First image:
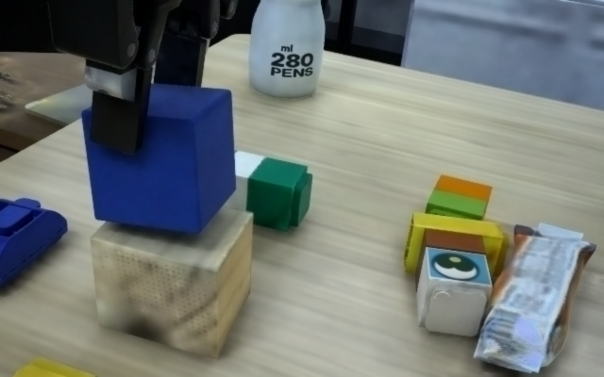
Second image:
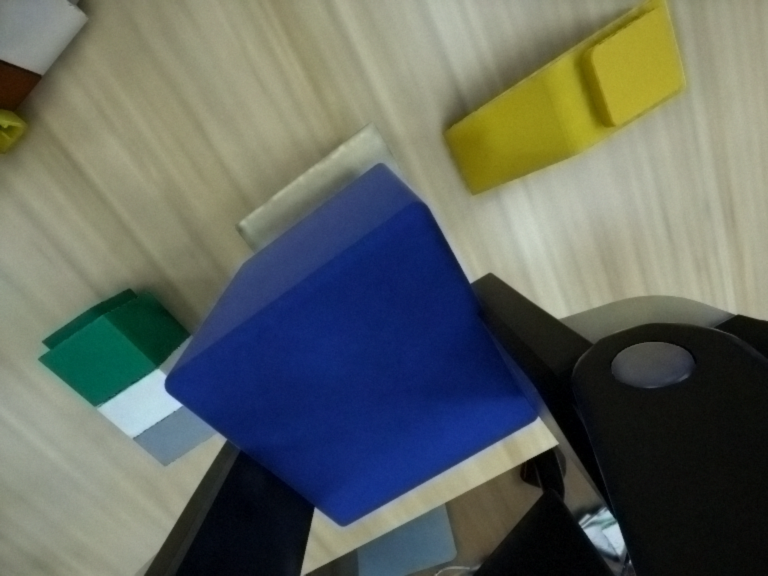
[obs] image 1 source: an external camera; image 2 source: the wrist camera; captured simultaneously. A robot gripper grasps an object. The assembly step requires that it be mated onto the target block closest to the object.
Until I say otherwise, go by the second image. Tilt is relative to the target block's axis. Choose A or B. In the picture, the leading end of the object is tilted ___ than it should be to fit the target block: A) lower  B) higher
B

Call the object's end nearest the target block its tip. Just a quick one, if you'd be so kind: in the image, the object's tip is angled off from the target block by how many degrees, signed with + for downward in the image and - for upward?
-8°

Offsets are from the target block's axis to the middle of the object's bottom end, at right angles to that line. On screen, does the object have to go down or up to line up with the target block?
Up

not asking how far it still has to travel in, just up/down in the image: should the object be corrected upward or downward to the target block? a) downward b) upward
b

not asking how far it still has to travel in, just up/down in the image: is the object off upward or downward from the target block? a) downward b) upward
a
